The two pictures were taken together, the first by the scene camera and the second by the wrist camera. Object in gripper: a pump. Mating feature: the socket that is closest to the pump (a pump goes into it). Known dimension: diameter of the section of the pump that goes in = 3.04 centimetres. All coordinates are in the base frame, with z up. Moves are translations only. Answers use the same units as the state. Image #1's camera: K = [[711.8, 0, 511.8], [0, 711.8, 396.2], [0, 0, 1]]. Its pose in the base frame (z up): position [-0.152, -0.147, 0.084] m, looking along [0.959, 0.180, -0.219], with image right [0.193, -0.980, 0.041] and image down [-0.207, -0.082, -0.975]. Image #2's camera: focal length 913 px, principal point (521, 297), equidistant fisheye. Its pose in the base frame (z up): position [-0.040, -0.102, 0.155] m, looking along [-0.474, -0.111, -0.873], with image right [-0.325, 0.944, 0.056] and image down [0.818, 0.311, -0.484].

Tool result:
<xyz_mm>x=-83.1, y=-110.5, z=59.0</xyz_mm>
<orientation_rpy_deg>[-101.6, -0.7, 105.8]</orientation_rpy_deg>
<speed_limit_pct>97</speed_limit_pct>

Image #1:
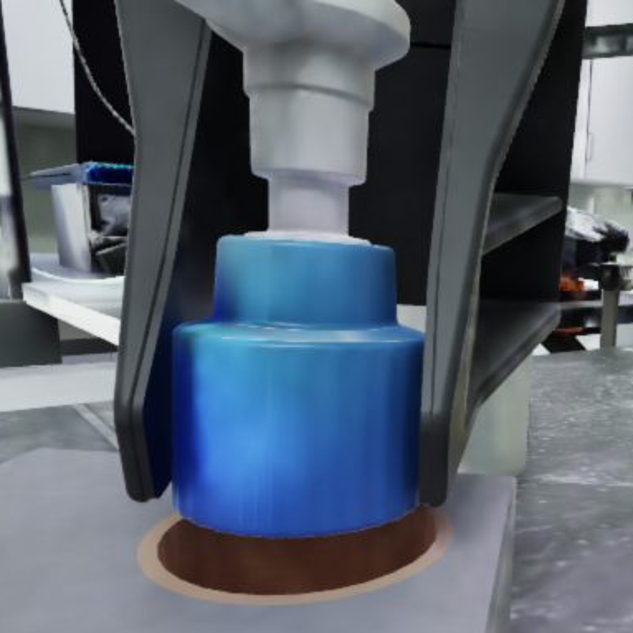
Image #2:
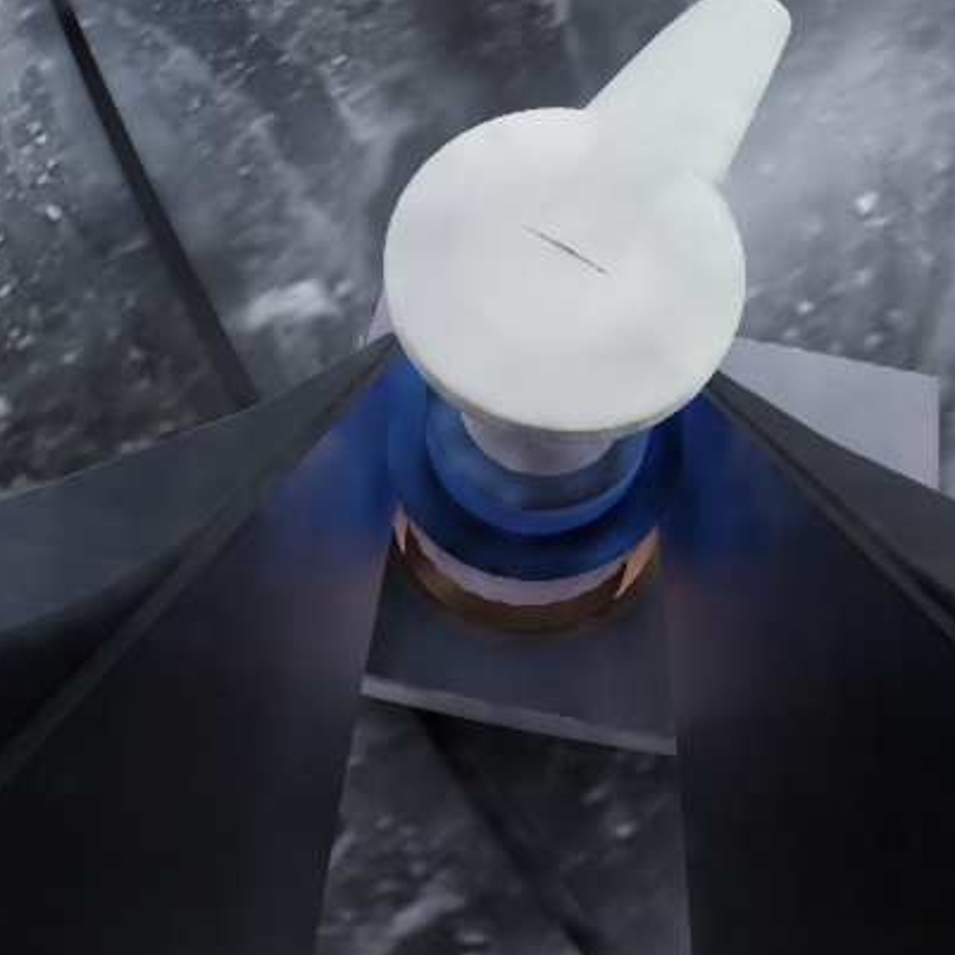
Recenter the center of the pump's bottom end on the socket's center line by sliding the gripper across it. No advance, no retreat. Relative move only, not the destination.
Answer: x=0.2, y=0.2, z=0.0
